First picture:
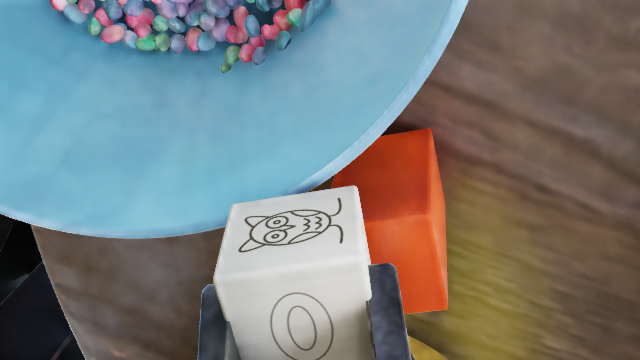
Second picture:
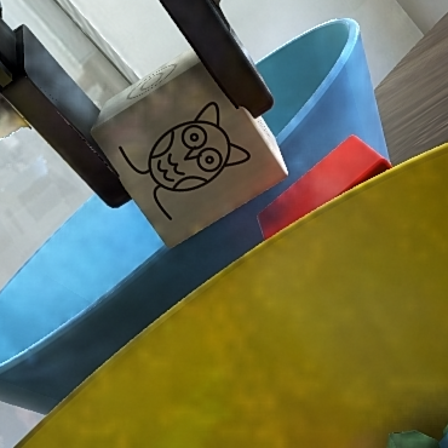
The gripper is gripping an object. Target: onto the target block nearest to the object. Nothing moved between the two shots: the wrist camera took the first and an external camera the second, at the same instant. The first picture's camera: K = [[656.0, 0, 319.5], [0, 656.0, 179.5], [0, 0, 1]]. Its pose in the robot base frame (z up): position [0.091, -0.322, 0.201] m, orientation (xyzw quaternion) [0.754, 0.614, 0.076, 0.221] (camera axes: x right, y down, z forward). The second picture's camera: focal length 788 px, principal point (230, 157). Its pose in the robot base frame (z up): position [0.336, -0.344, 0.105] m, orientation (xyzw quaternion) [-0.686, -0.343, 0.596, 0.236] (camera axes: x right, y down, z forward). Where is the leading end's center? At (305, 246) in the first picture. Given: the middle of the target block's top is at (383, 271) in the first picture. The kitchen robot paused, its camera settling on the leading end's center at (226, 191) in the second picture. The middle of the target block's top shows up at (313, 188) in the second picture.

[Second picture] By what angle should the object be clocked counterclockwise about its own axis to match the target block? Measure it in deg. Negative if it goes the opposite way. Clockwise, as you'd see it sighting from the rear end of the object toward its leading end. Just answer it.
+4
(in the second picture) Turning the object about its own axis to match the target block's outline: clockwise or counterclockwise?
Counterclockwise
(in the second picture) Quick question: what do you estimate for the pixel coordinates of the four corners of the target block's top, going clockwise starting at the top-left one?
(254, 215), (352, 131), (384, 156), (267, 256)
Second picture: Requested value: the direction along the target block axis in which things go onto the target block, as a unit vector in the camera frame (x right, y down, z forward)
[0.66, 0.73, 0.18]
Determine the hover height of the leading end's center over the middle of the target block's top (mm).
8
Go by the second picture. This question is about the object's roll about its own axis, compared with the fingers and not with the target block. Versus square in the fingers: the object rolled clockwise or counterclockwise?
Counterclockwise
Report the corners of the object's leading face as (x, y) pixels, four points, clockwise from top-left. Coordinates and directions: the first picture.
(229, 202), (356, 182), (375, 287), (258, 304)
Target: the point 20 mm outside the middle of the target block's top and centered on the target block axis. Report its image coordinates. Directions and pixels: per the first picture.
(376, 319)
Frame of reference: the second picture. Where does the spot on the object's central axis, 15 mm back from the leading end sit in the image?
(189, 137)
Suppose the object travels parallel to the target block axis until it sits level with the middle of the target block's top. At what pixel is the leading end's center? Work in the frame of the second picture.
(250, 218)
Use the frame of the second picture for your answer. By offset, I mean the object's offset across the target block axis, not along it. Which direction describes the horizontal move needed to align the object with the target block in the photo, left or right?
Right
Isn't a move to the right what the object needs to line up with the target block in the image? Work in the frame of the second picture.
Yes
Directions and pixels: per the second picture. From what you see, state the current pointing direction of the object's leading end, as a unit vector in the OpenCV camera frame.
[0.54, 0.80, 0.26]
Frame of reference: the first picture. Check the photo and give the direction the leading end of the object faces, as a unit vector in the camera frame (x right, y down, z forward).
[0.00, -0.46, 0.89]
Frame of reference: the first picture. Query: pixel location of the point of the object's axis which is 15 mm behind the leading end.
(303, 284)
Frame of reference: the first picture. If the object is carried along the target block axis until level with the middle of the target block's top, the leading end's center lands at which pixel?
(311, 229)
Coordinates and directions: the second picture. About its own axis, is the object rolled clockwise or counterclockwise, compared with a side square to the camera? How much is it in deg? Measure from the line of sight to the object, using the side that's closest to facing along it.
8° clockwise
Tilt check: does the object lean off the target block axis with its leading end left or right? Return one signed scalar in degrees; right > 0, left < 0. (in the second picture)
-8
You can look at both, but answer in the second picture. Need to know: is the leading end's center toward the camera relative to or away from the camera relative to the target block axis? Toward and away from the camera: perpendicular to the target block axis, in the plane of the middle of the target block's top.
Away
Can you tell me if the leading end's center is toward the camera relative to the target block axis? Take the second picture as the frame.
No
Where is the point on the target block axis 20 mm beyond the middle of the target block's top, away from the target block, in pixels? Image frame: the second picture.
(249, 116)
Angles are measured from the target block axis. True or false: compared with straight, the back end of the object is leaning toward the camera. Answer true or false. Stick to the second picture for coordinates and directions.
true
